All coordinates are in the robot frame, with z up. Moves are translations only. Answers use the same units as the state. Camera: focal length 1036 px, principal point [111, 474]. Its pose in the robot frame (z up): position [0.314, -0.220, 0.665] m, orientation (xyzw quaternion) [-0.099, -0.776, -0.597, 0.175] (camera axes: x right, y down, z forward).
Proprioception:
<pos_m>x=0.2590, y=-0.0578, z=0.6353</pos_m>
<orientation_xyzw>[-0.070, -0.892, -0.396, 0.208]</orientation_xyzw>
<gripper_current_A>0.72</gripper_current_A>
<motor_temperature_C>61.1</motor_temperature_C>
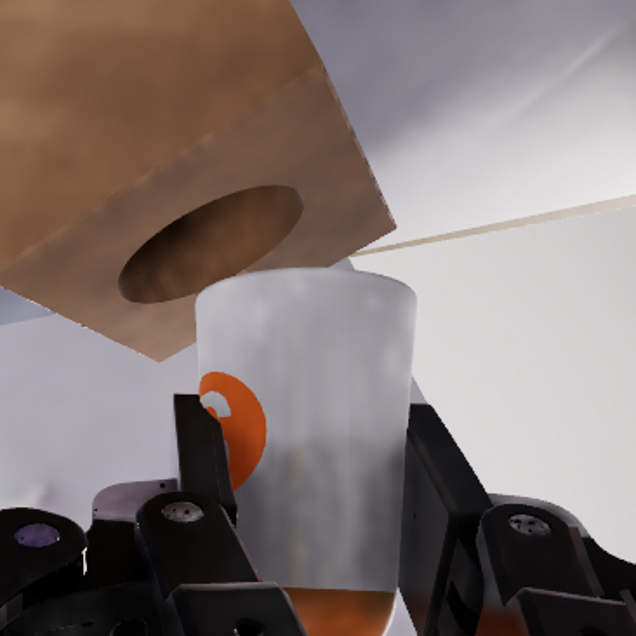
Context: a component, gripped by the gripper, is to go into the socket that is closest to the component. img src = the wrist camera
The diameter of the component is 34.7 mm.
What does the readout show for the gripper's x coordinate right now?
0.2590
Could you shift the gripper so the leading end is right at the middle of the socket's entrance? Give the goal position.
x=0.2638, y=-0.0425, z=0.6150
